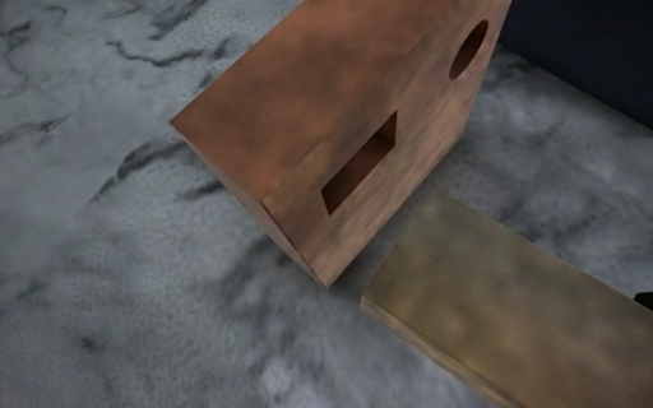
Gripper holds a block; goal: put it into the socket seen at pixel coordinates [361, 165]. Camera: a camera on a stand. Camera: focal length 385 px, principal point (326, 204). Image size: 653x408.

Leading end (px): (395, 249)
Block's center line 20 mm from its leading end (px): (489, 309)
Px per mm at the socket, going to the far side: 1.3
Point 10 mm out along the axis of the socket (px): (391, 187)
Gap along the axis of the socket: 22.7 mm
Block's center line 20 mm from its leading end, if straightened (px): (483, 319)
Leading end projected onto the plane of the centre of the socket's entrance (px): (312, 183)
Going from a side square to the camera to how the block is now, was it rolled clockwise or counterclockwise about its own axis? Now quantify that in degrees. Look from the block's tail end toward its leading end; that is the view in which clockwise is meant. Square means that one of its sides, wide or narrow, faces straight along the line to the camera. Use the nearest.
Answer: 19° clockwise
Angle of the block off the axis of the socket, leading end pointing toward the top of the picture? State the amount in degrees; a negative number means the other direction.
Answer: -6
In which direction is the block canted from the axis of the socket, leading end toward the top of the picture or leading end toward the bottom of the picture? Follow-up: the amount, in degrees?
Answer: 6° down
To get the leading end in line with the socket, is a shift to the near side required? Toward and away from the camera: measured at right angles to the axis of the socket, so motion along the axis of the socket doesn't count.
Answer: No
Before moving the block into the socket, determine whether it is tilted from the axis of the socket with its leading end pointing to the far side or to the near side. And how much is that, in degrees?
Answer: 4° to the near side
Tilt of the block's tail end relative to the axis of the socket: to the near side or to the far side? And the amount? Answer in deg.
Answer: 4° to the far side
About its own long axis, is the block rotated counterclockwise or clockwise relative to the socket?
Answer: Clockwise
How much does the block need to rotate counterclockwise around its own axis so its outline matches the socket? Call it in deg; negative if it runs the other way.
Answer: 5
